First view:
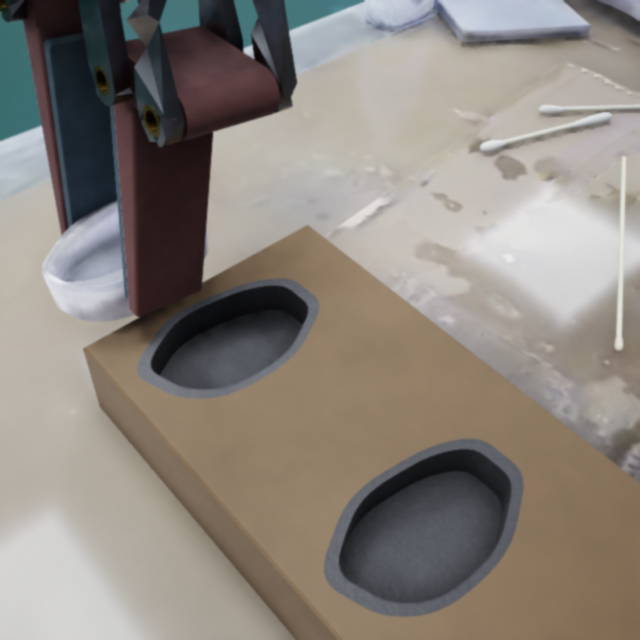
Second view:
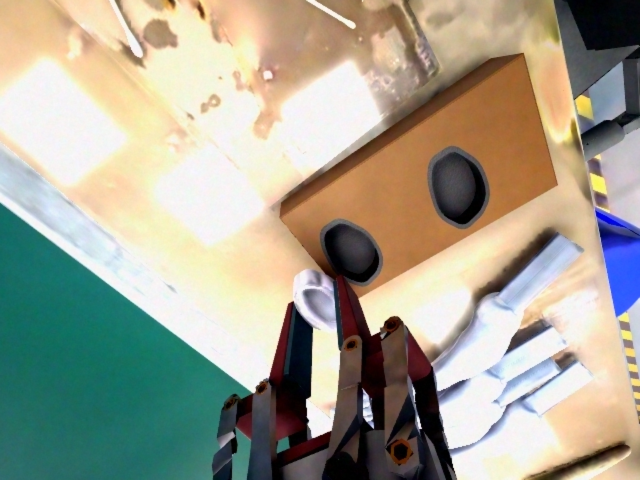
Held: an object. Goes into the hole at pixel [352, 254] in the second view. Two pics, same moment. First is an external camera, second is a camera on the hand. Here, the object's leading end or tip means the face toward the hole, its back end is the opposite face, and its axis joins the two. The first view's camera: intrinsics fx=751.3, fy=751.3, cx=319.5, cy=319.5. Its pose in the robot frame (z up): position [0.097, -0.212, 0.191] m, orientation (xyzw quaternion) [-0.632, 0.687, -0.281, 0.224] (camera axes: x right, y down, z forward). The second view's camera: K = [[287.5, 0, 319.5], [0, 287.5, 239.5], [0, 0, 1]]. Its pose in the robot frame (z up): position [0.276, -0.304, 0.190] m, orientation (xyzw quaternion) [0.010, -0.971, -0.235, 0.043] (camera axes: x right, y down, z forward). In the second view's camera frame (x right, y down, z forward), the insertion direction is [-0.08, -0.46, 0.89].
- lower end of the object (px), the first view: (136,274)
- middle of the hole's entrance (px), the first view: (233,335)
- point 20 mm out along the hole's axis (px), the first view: (230,286)
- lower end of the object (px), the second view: (321,294)
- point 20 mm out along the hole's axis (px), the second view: (358,271)
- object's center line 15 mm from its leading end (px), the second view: (323,309)
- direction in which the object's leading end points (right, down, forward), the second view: [-0.09, -0.50, 0.86]
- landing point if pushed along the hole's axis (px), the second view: (320,288)
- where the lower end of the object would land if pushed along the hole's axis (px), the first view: (138,288)
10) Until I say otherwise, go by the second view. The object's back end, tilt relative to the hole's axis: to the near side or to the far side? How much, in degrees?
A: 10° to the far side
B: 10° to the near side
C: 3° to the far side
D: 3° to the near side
C
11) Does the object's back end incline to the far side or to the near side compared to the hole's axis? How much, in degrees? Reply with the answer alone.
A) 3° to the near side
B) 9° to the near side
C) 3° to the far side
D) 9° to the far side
C
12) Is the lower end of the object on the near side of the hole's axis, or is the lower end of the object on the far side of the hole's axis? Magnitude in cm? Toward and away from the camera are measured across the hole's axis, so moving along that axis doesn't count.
far side, 2.2 cm
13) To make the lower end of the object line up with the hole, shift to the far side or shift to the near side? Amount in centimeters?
near side, 2.2 cm
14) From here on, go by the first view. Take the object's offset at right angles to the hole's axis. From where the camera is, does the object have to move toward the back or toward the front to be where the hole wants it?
front
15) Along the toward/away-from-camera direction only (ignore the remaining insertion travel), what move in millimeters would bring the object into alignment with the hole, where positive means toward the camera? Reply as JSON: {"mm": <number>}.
{"mm": 23}
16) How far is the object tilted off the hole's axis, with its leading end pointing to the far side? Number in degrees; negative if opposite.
0
